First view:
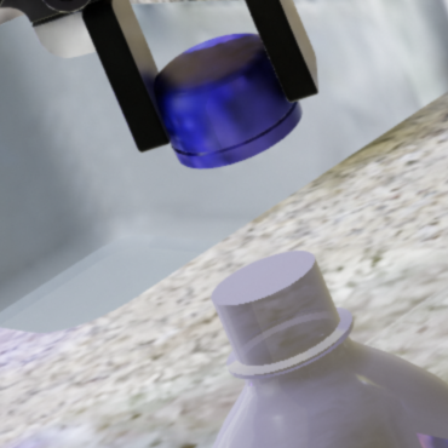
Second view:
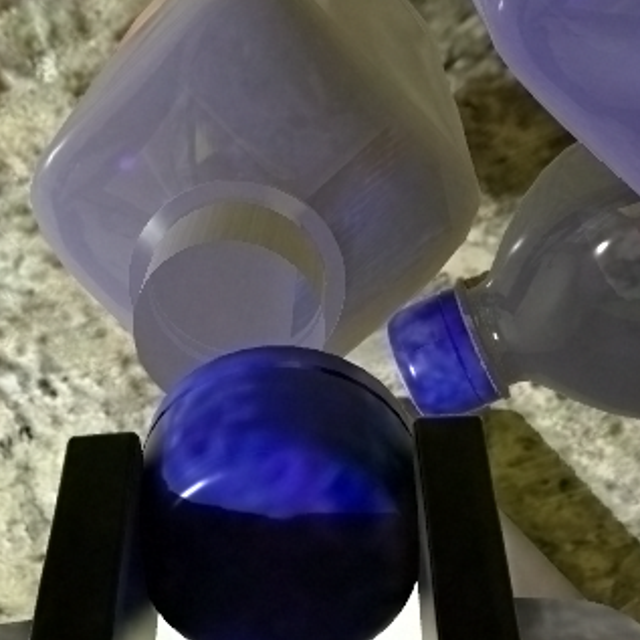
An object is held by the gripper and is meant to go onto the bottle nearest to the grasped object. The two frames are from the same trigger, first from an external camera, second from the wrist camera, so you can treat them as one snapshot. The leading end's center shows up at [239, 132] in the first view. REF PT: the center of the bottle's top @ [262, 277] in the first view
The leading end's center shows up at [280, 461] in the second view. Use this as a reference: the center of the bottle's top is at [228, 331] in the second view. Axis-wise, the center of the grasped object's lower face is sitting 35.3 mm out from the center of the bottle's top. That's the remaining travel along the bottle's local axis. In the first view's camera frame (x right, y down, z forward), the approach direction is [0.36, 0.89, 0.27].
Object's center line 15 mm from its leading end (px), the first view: [215, 76]
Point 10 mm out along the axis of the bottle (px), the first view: [247, 239]
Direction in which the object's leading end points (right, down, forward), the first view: [0.35, 0.85, 0.39]
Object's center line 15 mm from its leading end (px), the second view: [278, 546]
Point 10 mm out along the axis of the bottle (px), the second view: [223, 362]
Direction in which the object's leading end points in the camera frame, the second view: [0.04, -0.56, 0.83]
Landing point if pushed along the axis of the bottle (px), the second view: [288, 335]
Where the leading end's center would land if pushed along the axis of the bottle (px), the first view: [295, 267]

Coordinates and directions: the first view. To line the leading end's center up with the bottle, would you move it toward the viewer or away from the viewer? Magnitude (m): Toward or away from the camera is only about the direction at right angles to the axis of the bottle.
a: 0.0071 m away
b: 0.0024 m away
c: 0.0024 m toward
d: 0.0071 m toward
b

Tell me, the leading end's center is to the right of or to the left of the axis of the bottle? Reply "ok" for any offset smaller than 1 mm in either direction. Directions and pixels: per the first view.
Right

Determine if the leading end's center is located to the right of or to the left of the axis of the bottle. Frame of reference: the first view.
Right

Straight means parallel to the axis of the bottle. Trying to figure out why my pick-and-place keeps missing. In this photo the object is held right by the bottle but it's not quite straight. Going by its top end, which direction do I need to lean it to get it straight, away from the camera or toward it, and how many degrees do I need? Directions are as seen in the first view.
Away from the camera, 7°
